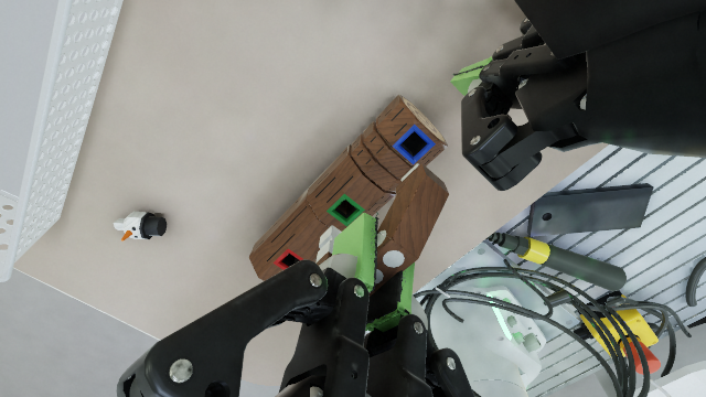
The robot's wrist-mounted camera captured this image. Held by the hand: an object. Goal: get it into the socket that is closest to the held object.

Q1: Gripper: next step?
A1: Shift the object 6.8 mm right and 8.9 mm farther from the camera. Then guide it straight in.

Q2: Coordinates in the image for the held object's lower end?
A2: x=333, y=233

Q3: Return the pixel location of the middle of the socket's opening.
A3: x=345, y=210

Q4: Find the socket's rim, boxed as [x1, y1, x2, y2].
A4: [332, 199, 358, 221]

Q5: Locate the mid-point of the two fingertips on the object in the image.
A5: x=378, y=240

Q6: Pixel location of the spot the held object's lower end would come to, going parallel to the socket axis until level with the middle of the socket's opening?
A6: x=337, y=199
